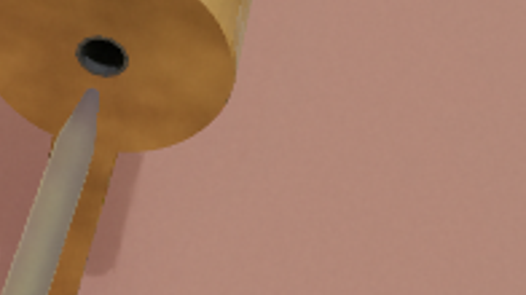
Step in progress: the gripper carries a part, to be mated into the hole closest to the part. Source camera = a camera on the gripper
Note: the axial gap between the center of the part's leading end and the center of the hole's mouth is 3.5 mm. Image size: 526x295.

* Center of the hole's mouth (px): (102, 56)
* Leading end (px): (92, 93)
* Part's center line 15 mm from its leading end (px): (57, 197)
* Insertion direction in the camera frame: [0.20, -0.56, 0.80]
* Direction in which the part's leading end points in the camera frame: [0.21, -0.58, 0.79]
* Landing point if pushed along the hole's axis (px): (99, 71)
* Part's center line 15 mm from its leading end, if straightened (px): (59, 195)

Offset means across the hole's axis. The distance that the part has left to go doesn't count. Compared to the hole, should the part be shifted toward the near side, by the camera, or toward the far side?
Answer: Toward the near side, 2 mm.

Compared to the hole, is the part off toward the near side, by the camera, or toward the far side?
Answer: Toward the far side, 2 mm.

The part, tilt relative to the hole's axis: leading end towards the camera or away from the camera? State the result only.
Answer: Towards
